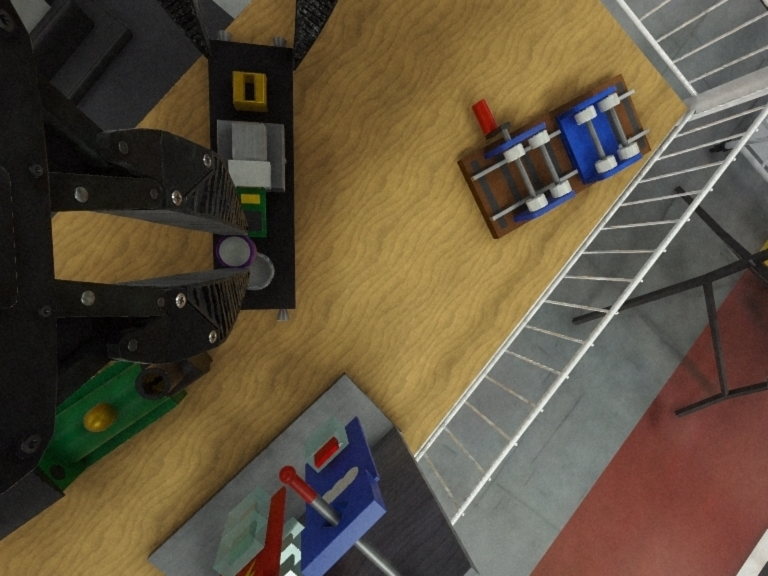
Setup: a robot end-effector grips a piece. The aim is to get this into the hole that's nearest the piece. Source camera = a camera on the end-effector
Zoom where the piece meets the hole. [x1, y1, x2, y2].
[210, 180, 330, 300]
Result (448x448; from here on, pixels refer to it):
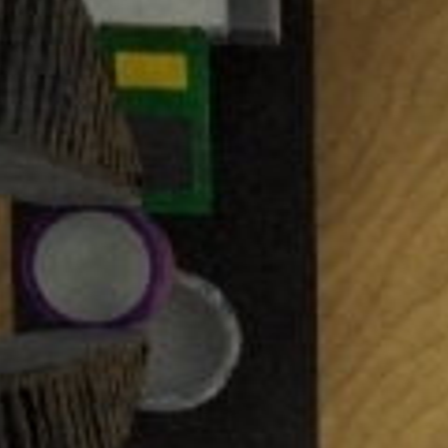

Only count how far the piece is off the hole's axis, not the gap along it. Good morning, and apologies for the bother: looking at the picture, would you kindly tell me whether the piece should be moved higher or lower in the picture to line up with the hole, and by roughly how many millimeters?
Lower, by 11.1 mm
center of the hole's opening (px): (163, 340)
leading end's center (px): (107, 267)
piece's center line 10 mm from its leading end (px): (92, 266)
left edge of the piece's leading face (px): (39, 267)
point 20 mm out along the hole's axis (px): (147, 344)
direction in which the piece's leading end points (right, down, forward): [-0.16, -0.08, 0.98]
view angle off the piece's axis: 11 degrees
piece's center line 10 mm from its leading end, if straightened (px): (95, 266)
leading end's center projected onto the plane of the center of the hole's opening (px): (138, 270)
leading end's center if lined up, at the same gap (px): (136, 347)
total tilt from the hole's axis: 2 degrees
